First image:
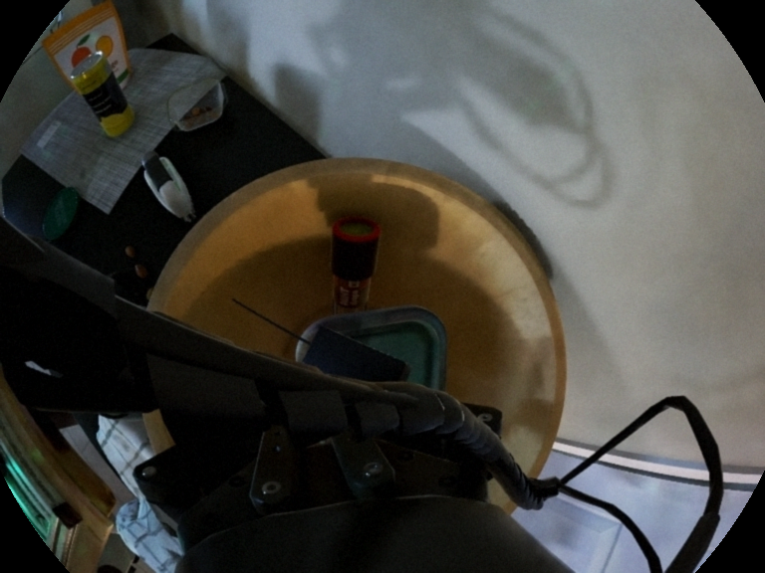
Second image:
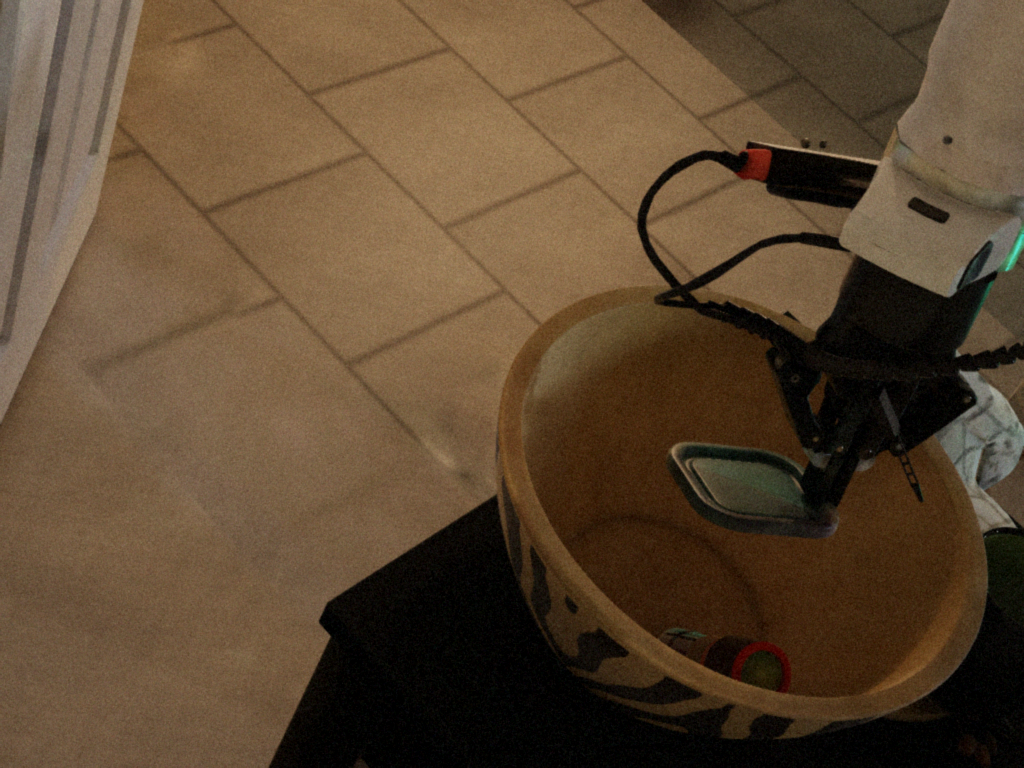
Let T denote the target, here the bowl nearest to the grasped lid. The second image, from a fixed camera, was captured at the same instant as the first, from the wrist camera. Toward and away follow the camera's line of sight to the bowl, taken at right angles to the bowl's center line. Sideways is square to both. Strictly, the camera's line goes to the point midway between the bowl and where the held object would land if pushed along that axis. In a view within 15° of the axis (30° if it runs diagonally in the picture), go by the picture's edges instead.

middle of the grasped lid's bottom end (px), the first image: [375, 380]
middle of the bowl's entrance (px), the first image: [365, 374]
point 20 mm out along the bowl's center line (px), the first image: [370, 377]
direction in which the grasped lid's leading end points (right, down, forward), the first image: [-0.30, -0.17, 0.94]
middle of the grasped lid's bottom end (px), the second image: [749, 493]
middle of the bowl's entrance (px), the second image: [708, 541]
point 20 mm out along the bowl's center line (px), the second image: [722, 522]
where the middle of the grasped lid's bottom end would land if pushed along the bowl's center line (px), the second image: [714, 542]
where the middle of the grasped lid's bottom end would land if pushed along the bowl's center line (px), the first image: [361, 374]
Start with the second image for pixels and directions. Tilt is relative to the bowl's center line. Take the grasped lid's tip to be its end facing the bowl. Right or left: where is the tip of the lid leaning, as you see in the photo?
right
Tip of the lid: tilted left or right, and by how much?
Right by 15°
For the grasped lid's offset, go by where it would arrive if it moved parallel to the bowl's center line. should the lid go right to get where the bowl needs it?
no
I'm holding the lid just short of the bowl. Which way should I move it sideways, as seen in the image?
Left.
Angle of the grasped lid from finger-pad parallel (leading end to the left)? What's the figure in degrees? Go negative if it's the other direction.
0
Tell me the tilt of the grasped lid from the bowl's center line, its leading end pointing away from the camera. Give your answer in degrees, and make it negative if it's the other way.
-17
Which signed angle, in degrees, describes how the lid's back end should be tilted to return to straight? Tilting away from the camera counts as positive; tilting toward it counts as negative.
-17°
